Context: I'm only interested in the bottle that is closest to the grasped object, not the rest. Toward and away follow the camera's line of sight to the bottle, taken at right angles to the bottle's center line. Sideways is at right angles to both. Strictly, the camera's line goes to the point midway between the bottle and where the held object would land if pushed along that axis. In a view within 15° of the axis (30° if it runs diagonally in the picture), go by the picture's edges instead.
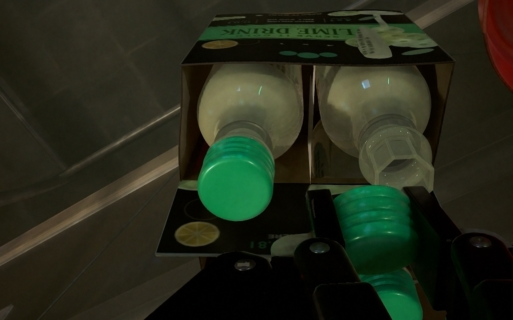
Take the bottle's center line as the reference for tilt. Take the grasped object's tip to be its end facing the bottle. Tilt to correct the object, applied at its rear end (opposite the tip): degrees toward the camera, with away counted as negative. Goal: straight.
25°
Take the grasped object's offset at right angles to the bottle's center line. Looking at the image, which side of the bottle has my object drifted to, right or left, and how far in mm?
Left, 13.1 mm
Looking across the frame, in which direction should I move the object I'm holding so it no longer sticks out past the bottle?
To the right.
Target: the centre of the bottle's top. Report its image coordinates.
(403, 181)
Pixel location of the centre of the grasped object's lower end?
(368, 207)
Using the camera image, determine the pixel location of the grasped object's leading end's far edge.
(377, 227)
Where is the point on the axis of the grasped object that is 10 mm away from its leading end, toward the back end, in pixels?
(372, 235)
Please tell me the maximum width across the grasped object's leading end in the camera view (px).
84
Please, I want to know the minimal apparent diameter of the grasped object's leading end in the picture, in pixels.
45
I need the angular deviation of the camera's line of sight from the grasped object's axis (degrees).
58
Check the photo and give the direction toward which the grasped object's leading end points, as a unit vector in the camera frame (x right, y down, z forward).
[0.00, -0.78, 0.62]
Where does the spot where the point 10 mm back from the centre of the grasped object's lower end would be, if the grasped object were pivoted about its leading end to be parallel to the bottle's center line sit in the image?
(372, 225)
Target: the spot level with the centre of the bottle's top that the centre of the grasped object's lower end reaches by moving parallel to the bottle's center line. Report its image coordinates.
(363, 189)
